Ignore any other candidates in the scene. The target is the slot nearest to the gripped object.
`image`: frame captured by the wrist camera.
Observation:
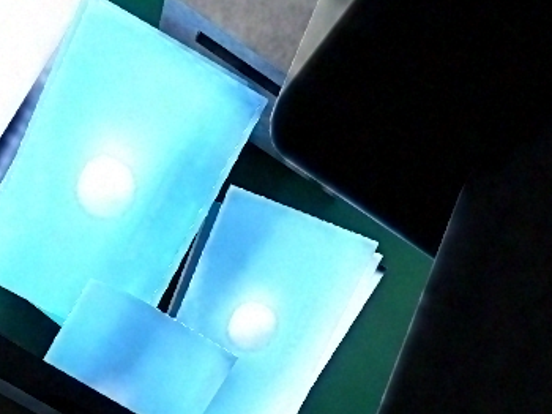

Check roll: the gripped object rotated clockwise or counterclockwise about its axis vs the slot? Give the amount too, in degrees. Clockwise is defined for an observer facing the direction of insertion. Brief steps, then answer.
Across its leading end, its midline runs from (93, 271) to (238, 357)
Matched to the slot, that would run from (93, 270) to (238, 356)
So it's rolled about 1° counterclockwise
Final answer: 1° counterclockwise
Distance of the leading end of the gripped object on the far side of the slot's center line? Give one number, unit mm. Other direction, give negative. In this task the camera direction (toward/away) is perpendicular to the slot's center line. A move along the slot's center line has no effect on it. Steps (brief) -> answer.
Leading end at (167, 314), slot at (283, 94)
Gap along the axis ≈ 72.8 mm
Pushed straight in, it lands at (298, 106)
Its miss has a component of 3.3 px farther from the camera
Scale that way ≈ 1.95 px/mm
Offset = 3.3 / 1.95 = 1.7 mm
Final answer: 1.7
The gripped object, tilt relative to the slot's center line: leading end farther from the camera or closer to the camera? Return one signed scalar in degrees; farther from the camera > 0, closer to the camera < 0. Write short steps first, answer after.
If it were straight, the gripped object would be seen about 92° from end-on
It's seen about 88° from end-on
Its rear end leans 92 - 88 = 4° closer to the camera, so its leading end points farther from the camera
Final answer: 4
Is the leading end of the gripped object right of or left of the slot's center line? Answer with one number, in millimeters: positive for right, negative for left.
5.7
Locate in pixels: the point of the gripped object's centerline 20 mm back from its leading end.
(136, 365)
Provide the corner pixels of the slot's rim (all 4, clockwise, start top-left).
(198, 29), (371, 149), (359, 154), (194, 40)
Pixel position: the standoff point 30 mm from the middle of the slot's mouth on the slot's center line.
(225, 188)
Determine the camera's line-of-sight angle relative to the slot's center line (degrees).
63
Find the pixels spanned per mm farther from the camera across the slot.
2.0
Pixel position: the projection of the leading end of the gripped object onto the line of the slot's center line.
(152, 306)
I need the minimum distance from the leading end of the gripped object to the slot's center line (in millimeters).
6.0
